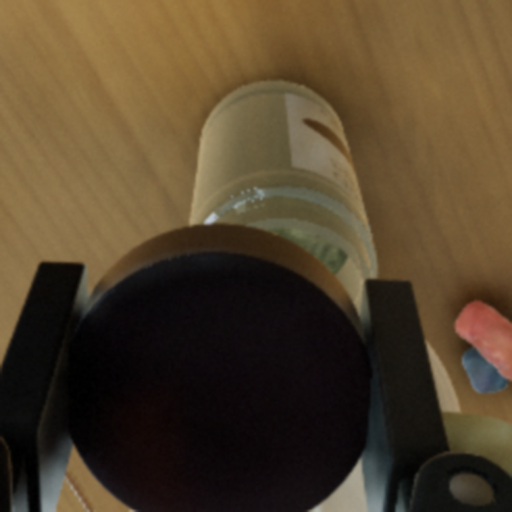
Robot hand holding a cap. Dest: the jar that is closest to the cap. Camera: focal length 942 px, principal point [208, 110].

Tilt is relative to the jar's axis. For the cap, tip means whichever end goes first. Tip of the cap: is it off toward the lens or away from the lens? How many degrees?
Away from the lens, 6°
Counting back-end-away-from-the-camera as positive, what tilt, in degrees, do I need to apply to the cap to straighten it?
6 degrees
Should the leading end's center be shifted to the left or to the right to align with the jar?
Right
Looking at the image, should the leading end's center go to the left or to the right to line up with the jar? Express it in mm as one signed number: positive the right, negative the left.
11
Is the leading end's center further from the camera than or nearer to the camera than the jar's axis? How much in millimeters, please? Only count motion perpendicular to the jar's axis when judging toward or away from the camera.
Nearer, 18 mm
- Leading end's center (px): [220, 359]
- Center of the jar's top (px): [281, 304]
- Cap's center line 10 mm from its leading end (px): [217, 394]
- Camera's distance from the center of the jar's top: 19.5 cm
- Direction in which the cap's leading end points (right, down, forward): [0.05, -0.24, 0.97]
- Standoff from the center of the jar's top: 45 mm
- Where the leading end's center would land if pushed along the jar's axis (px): [227, 225]
